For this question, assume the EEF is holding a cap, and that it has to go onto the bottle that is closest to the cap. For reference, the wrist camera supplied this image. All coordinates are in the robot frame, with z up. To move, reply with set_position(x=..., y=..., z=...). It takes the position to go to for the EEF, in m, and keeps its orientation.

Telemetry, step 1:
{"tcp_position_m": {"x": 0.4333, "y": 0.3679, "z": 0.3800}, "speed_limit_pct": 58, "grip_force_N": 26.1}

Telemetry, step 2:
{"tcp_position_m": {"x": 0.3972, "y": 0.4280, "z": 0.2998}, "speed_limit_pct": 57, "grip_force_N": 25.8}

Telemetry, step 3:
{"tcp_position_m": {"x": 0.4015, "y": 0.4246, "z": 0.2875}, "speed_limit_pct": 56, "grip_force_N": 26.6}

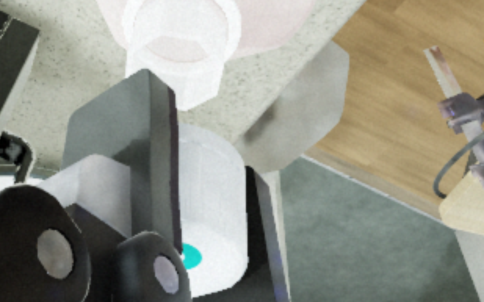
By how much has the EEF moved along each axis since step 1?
{"x": -0.0318, "y": 0.0567, "z": -0.0925}

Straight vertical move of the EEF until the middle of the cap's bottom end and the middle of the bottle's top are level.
set_position(x=0.4015, y=0.4246, z=0.2585)
